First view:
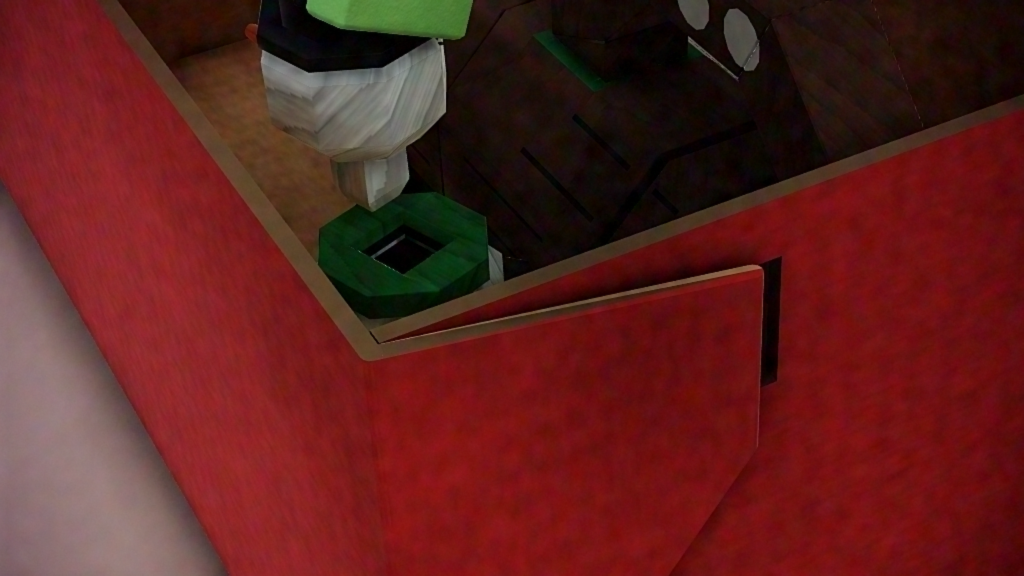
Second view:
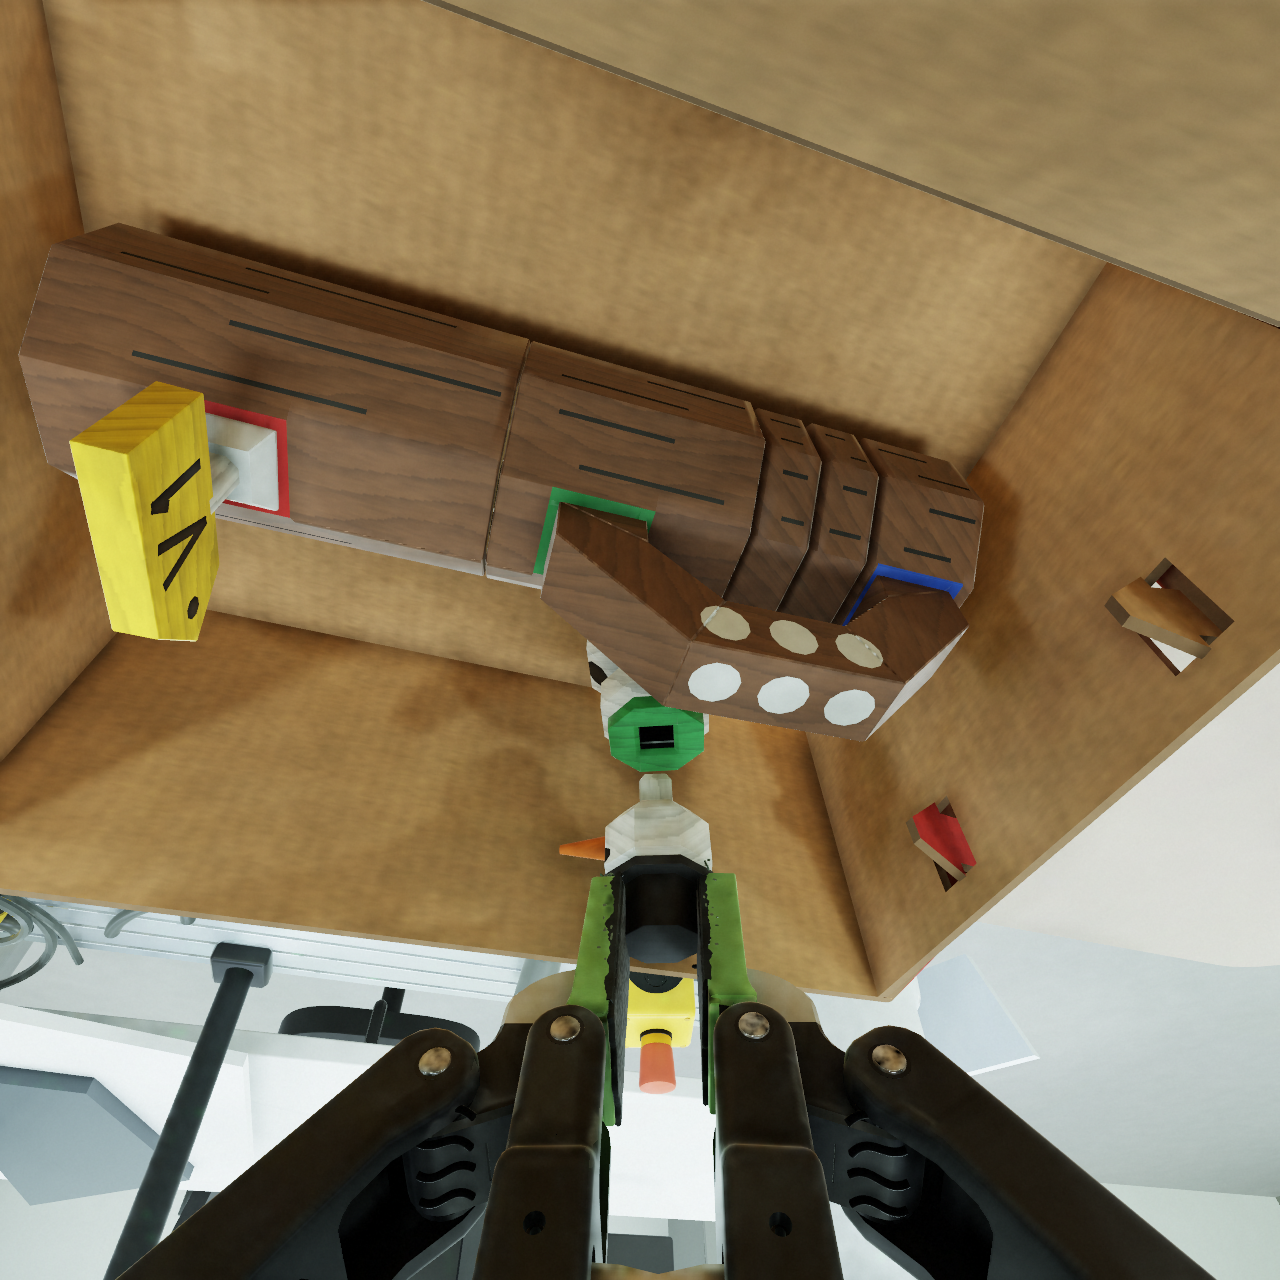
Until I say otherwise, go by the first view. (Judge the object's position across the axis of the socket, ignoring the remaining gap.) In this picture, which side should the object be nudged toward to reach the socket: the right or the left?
It should be nudged toward the right.
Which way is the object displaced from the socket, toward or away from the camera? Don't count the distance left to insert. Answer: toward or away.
toward
